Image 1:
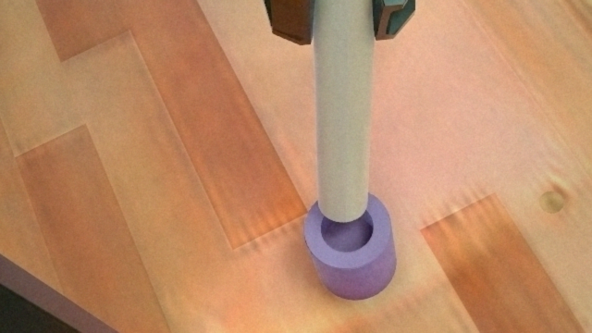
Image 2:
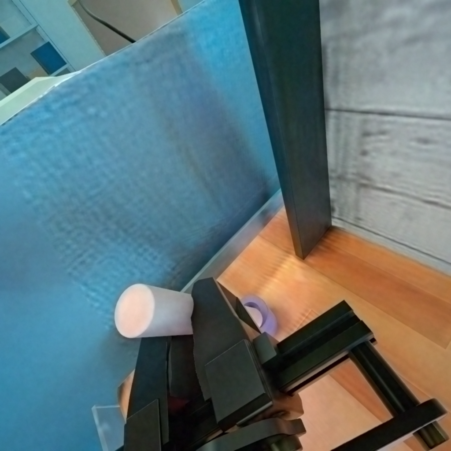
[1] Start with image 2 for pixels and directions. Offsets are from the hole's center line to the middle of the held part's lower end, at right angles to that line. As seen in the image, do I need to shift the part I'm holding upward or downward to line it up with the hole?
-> upward
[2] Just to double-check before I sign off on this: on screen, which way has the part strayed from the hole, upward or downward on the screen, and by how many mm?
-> Downward, 6 mm
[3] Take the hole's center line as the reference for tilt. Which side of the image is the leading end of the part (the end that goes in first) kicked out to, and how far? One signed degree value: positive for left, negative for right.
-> -2.1°
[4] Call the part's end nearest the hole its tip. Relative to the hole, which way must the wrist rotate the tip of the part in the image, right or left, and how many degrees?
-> Left, 2.1 degrees
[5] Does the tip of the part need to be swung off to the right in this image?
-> No.
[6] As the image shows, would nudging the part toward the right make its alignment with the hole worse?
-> Yes
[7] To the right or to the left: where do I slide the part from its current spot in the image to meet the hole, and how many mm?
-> To the left, 3 mm
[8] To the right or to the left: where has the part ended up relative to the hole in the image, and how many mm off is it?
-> To the right, 3 mm
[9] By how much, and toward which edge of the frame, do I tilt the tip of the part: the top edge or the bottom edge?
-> 14.1° toward the bottom edge
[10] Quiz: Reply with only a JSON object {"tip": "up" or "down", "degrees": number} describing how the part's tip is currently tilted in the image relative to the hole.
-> {"tip": "up", "degrees": 14.1}
